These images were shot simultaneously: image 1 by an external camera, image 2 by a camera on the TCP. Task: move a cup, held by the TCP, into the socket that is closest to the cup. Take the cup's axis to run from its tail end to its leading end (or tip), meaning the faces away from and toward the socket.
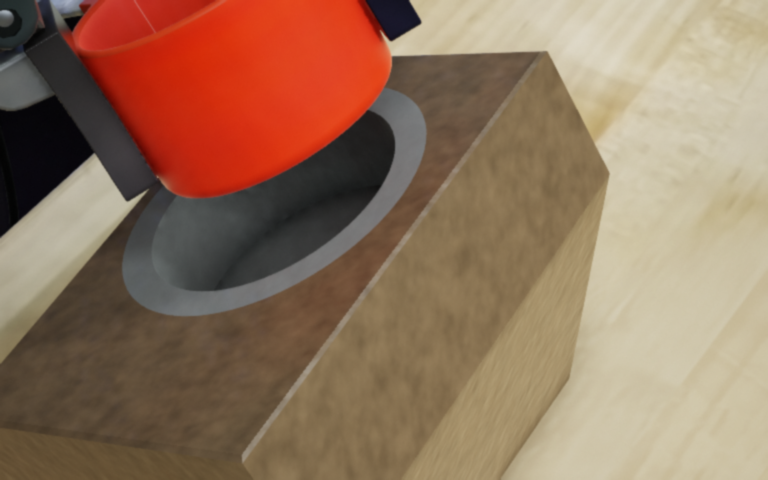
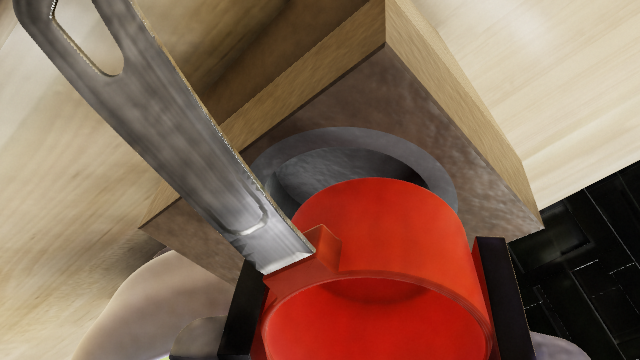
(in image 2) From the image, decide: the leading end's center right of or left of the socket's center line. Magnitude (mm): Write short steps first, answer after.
Leading end at (374, 243), socket at (346, 213)
Gap along the axis ≈ 11.8 mm
Pushed straight in, it lands at (374, 213)
Its miss has a component of 28.5 px right
Scale that way ≈ 3.22 px/mm
Offset = 28.5 / 3.22 = 8.9 mm
Final answer: right, 8.9 mm

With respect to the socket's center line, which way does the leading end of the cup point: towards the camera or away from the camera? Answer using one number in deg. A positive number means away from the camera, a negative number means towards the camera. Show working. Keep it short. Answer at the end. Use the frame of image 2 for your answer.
If it were straight, the cup would be seen about 52° from end-on
It's seen about 44° from end-on
Its tail end leans 52 - 44 = 8° towards the camera, so its leading end points away from the camera
Final answer: +8

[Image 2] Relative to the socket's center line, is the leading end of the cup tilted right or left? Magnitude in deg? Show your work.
Leading end at (374, 243)
30 mm back along its center line: (372, 332)
If it were straight, that would be at (372, 341)
The difference has a component of 0.9 px left
At about 4.22 px/mm, that's 0.9 / 4.22 = 0.2 mm
Its tail end leans asin(0.2 / 30) = 0° that way
Final answer: 0°

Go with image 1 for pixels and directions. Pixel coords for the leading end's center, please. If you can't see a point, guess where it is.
(282, 126)

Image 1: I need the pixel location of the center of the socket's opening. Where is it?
(271, 195)

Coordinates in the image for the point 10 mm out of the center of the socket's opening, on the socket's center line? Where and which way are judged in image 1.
(247, 157)

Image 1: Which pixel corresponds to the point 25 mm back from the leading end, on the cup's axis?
(217, 18)

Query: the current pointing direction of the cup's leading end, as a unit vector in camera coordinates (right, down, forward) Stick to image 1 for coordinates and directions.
[0.47, 0.79, 0.40]

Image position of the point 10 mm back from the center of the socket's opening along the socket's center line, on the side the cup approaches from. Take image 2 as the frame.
(344, 238)

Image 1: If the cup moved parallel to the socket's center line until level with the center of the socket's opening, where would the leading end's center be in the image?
(310, 171)
